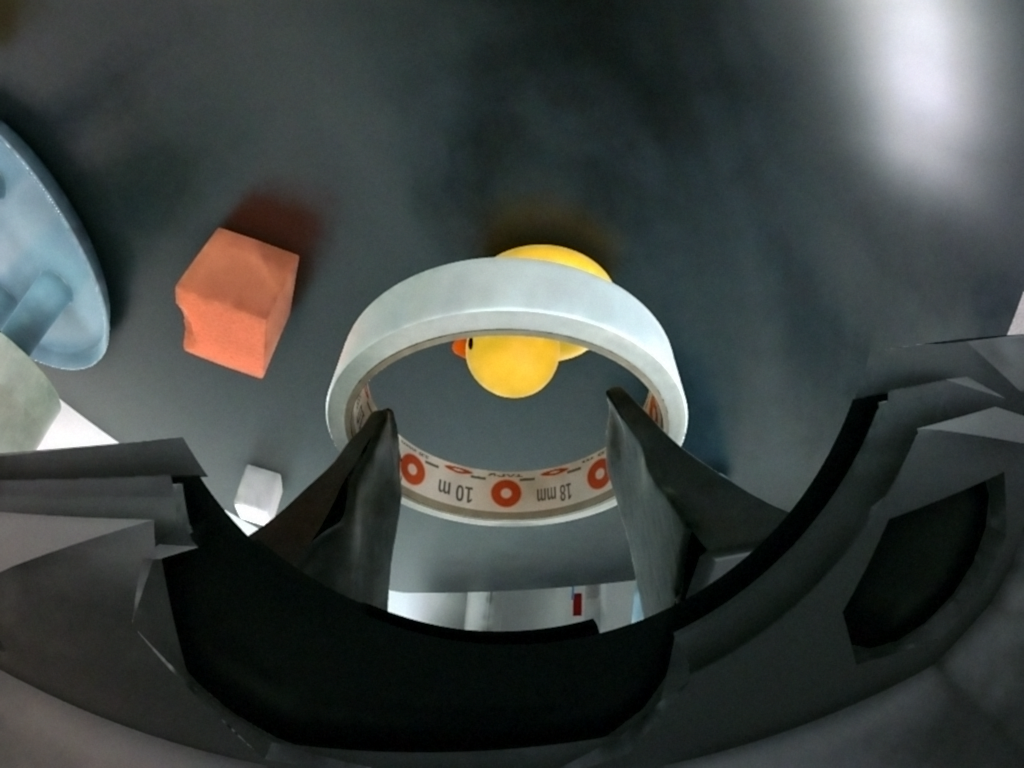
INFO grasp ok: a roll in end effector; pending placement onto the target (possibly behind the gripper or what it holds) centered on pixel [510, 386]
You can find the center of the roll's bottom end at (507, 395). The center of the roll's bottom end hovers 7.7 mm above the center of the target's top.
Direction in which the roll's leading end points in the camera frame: [0.02, -0.74, 0.67]
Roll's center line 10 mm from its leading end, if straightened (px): (505, 426)
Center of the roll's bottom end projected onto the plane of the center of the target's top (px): (509, 373)
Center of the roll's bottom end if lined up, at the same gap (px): (508, 408)
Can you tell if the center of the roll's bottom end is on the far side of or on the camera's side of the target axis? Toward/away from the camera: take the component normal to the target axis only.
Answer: Camera's side
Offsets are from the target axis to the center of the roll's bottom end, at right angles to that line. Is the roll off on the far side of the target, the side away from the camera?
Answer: No
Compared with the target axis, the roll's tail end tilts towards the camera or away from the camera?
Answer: Towards
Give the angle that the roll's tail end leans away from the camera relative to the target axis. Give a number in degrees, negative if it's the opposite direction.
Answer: -5
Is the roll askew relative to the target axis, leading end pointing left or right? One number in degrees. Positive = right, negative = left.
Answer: -3
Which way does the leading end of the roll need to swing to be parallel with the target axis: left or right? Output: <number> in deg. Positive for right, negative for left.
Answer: +3
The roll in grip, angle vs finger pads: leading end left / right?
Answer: Right
